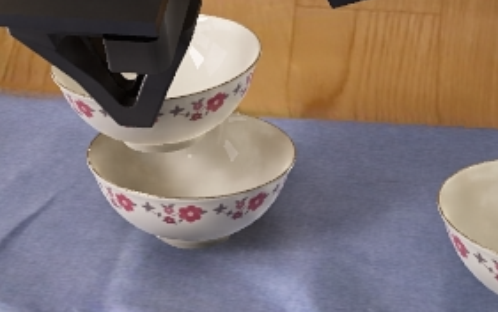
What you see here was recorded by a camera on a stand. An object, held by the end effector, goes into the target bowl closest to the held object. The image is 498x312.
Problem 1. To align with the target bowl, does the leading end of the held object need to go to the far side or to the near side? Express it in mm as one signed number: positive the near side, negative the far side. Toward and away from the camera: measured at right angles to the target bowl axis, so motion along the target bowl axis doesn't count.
+9.3
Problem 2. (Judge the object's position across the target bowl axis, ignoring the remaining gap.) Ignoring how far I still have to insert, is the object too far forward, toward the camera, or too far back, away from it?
It's too far back.
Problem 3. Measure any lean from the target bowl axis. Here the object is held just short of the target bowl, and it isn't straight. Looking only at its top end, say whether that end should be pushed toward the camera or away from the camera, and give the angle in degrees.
Away from the camera, 4°
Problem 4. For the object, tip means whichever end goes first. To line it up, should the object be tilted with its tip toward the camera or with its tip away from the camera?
Tilt it 4° with its tip toward the camera.
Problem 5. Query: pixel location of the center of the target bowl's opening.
(191, 149)
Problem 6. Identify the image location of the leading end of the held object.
(164, 131)
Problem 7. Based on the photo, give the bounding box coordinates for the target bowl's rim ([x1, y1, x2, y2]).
[90, 110, 291, 196]
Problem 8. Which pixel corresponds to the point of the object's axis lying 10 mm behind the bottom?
(162, 111)
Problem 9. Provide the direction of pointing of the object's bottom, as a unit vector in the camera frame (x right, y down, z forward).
[0.09, 0.93, 0.36]
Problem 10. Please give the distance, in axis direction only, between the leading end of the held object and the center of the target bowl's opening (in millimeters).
4.6
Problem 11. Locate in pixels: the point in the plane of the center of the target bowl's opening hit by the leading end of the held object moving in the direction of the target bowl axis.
(165, 141)
